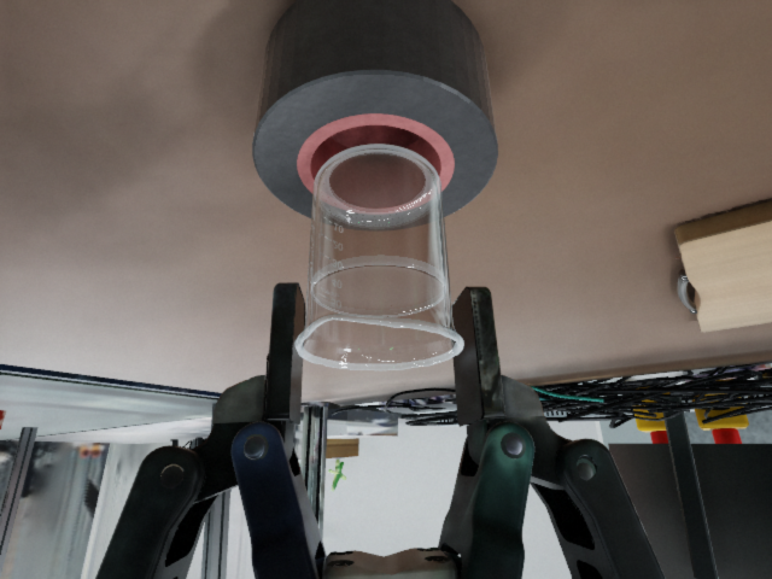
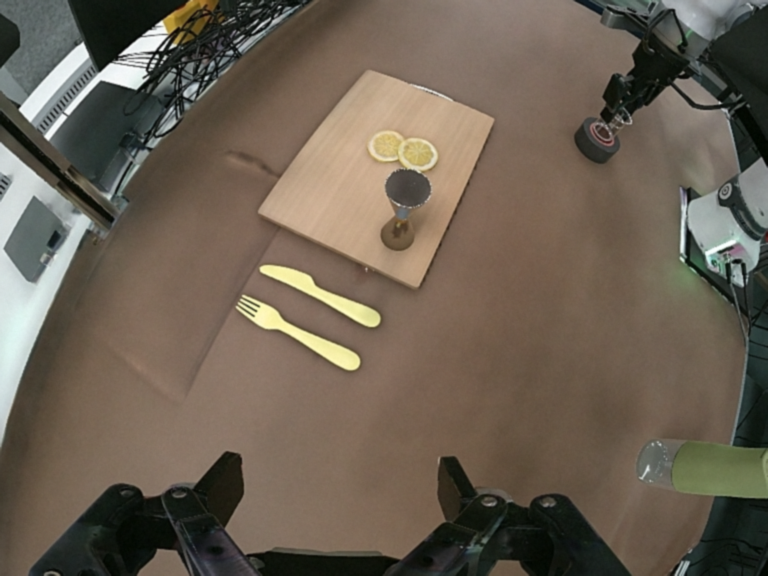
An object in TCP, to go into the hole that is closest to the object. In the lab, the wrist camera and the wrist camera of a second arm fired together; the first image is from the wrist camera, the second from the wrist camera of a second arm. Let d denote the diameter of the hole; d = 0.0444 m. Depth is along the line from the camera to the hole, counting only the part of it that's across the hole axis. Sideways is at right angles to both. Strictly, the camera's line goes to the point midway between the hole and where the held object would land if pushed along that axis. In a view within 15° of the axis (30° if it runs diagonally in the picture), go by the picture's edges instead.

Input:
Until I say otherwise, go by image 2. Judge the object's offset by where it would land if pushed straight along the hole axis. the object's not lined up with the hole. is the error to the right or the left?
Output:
to the left
